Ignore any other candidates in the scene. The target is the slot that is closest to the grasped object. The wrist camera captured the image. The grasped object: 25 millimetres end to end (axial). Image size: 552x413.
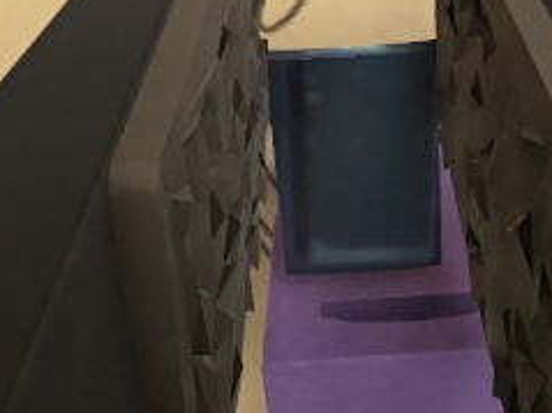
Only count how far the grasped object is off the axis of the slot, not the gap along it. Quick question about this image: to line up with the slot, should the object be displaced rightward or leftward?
It should be displaced rightward.
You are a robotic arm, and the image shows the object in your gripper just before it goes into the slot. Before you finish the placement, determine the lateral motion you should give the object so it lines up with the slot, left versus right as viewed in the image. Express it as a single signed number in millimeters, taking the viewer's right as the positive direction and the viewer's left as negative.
+4.4 mm
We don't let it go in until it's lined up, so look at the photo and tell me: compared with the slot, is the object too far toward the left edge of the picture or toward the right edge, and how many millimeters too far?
Toward the left edge, 4.4 mm
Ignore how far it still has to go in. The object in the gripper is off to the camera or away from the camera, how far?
Away from the camera, 3.4 mm.
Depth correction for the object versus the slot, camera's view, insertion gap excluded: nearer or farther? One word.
nearer
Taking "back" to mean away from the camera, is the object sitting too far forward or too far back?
too far back
